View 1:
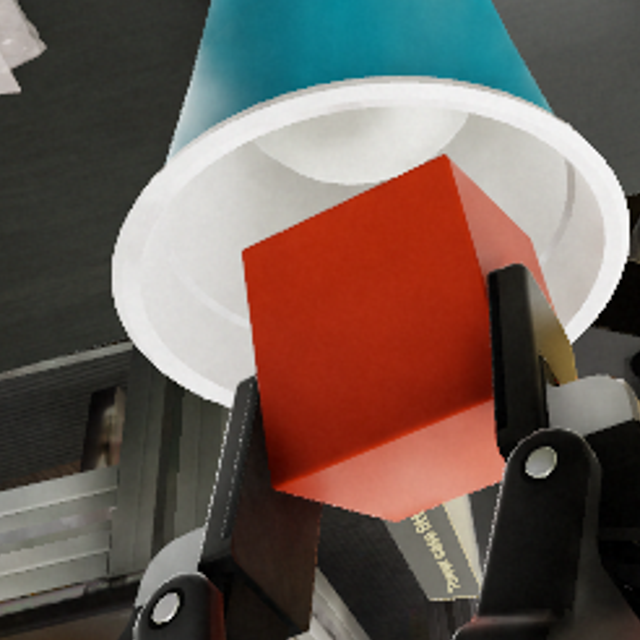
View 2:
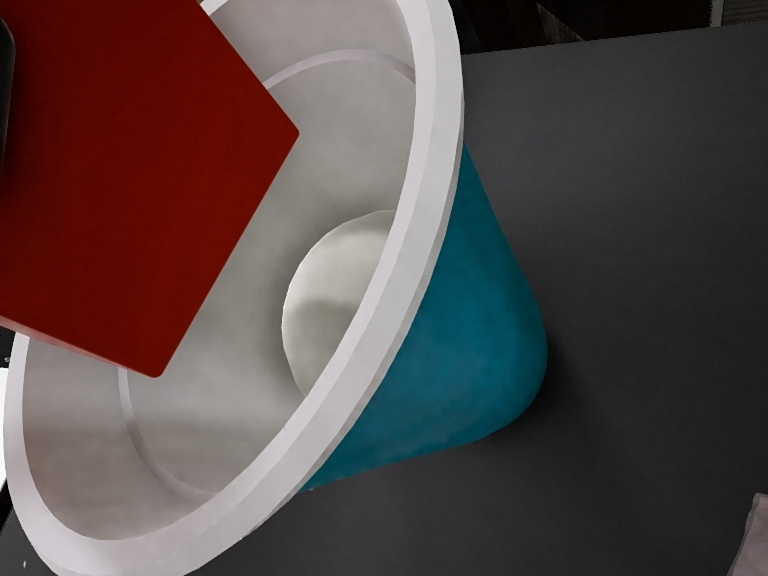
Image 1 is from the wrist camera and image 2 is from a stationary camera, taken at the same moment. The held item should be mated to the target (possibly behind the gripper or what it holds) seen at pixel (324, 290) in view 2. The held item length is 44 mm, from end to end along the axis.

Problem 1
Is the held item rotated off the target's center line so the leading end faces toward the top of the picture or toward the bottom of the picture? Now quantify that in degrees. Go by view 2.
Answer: down, 13°
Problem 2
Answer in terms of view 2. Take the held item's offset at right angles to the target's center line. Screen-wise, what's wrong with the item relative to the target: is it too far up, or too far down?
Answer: It's too far down on the screen.
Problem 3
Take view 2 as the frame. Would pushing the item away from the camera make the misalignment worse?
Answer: Yes
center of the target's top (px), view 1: (363, 140)
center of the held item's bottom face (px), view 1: (394, 242)
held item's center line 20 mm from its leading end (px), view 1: (416, 336)
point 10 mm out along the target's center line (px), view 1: (366, 171)
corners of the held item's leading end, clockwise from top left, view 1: (238, 248), (444, 150), (531, 236), (354, 316)
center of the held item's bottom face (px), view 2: (165, 242)
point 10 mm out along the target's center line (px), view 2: (294, 276)
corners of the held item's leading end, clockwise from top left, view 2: (167, 167), (303, 132), (161, 381), (41, 341)
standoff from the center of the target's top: 35.4 mm
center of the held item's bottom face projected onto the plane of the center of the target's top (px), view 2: (305, 299)
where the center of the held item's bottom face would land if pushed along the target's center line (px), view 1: (378, 123)
